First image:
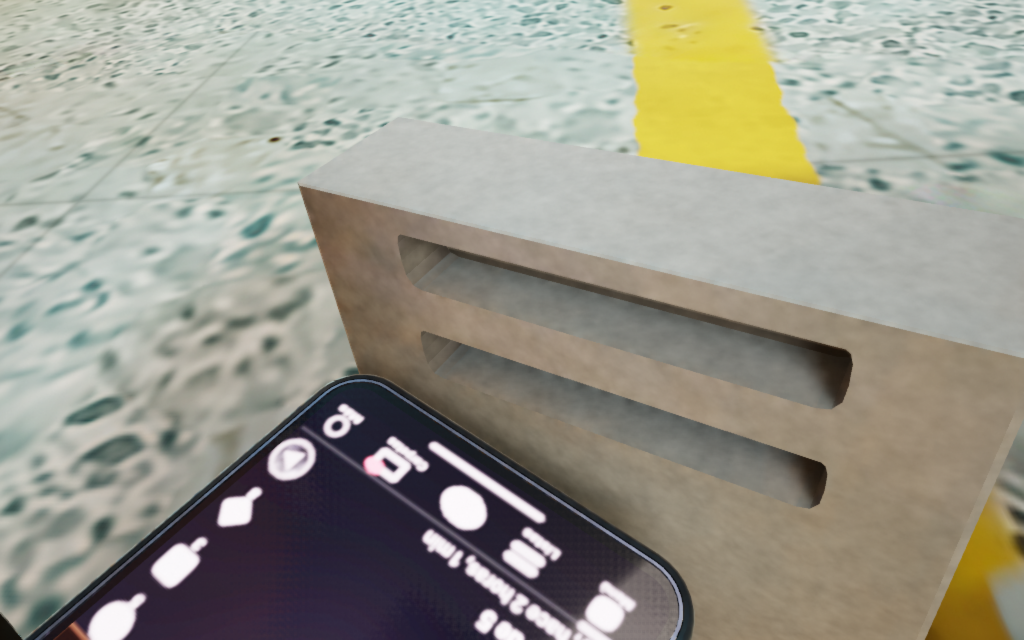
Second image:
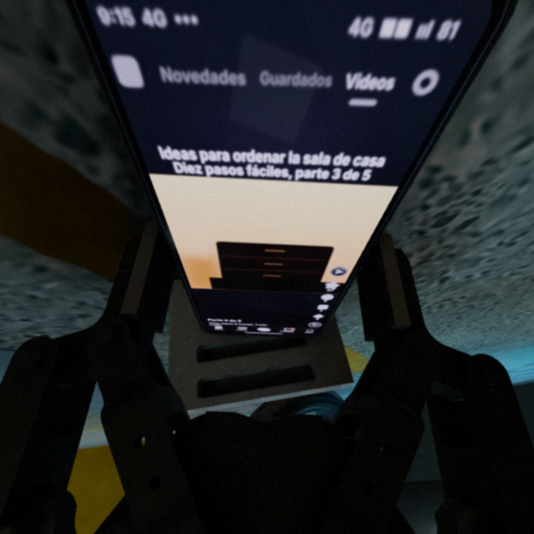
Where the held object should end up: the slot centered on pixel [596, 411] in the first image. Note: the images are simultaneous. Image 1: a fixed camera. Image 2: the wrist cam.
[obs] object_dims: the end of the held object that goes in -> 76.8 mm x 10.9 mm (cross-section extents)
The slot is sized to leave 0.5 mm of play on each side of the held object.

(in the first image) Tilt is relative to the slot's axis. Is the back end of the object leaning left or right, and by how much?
Left, 4°

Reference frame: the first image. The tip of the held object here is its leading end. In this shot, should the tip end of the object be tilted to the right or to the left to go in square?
It should be tilted to the left.

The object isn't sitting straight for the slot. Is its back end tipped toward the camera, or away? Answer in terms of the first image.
Away

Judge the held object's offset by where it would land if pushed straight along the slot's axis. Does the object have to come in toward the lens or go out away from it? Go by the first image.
in

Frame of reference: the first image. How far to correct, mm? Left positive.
-5 mm

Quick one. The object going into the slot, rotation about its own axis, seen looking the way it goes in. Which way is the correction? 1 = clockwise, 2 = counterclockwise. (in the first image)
2

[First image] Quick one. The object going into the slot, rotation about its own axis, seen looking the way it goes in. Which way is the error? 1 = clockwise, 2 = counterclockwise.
1
